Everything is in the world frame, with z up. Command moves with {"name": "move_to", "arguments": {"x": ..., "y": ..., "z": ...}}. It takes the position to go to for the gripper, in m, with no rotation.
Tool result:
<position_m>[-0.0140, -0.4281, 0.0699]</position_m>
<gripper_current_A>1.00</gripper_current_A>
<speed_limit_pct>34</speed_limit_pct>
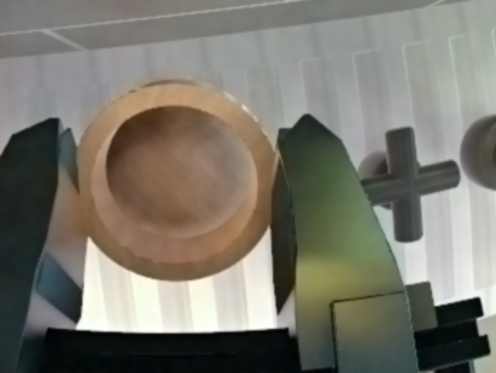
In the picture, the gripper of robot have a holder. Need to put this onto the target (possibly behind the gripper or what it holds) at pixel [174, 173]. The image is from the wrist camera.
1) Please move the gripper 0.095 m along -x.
{"name": "move_to", "arguments": {"x": -0.1090, "y": -0.4281, "z": 0.0699}}
